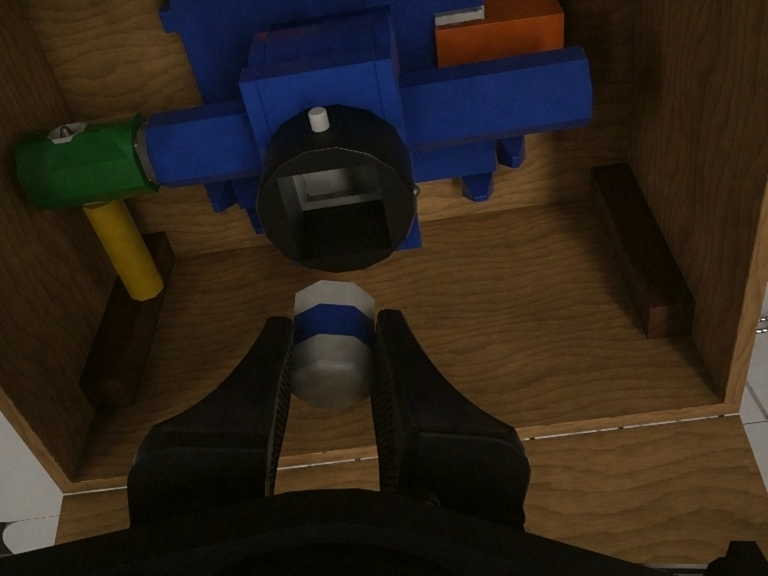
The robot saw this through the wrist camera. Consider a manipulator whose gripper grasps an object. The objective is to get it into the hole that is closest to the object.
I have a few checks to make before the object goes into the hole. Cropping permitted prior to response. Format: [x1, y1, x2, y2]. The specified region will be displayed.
[110, 90, 520, 500]
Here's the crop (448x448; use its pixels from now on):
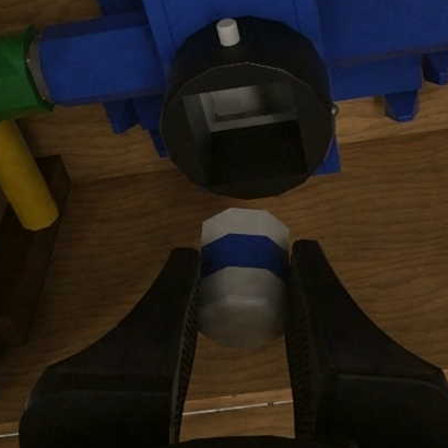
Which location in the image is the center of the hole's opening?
(247, 136)
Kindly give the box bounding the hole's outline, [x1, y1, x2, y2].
[180, 79, 308, 187]
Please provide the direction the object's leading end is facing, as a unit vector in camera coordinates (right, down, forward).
[-0.02, -0.77, 0.64]
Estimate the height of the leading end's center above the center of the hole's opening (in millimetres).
18 mm
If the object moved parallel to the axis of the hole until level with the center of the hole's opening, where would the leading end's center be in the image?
(246, 185)
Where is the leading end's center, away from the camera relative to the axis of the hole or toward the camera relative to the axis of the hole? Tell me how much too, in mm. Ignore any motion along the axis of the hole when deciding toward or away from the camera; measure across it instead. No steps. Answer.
Away, 17 mm
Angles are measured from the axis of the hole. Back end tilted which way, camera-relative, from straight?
Away from the camera.
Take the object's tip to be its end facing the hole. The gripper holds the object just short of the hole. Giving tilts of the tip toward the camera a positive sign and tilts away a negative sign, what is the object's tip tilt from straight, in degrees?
+9°
